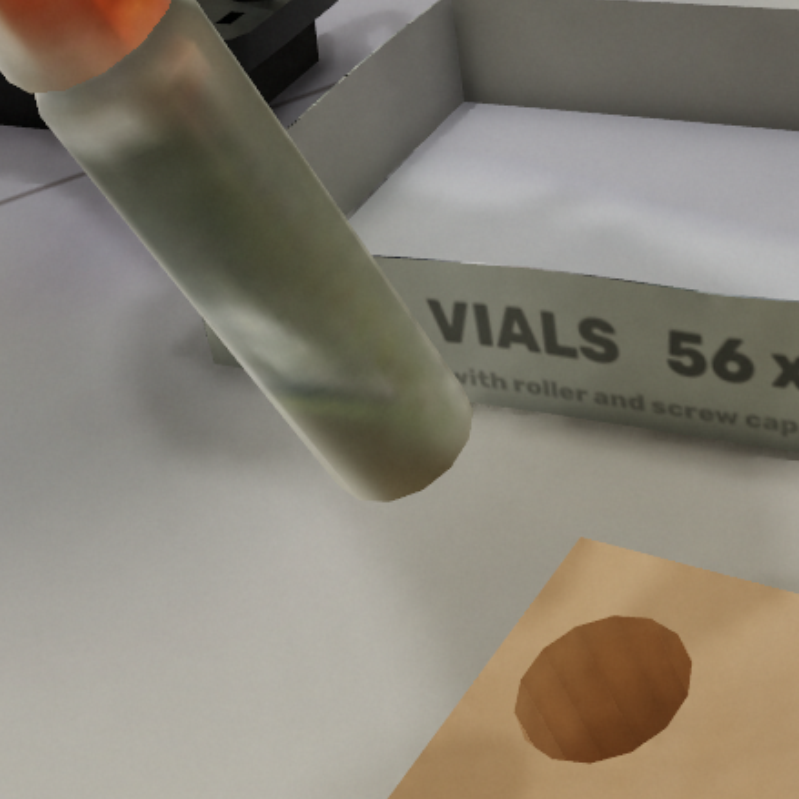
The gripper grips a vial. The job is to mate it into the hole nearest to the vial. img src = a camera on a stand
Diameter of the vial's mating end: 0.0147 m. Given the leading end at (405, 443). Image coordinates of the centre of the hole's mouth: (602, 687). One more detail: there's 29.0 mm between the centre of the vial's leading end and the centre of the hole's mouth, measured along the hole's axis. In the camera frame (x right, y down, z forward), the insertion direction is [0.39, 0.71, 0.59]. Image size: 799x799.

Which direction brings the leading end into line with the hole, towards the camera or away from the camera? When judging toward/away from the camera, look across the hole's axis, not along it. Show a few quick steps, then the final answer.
Leading end at (405, 443), hole at (602, 687)
Gap along the axis ≈ 29.0 mm
Pushed straight in, it lands at (516, 642)
Its miss has a component of 80.1 px away from the camera
Scale that way ≈ 7.2 px/mm
Offset = 80.1 / 7.2 = 11.1 mm
So: towards

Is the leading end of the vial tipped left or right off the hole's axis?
right

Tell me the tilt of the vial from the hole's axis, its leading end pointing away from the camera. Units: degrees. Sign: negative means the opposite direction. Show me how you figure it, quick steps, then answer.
If it were straight, the vial would be seen about 53° from end-on
It's seen about 46° from end-on
Its tail end leans 53 - 46 = 7° towards the camera, so its leading end points away from the camera
So: 7

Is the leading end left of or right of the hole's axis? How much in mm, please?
5.3 mm left

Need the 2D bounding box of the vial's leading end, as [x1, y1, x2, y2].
[337, 381, 476, 507]

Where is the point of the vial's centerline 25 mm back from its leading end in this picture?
(276, 270)

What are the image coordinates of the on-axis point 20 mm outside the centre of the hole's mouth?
(529, 550)

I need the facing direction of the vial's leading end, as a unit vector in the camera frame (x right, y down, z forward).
[0.44, 0.59, 0.68]

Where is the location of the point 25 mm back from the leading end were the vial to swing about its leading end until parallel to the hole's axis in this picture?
(291, 238)

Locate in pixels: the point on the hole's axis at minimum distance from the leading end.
(493, 481)
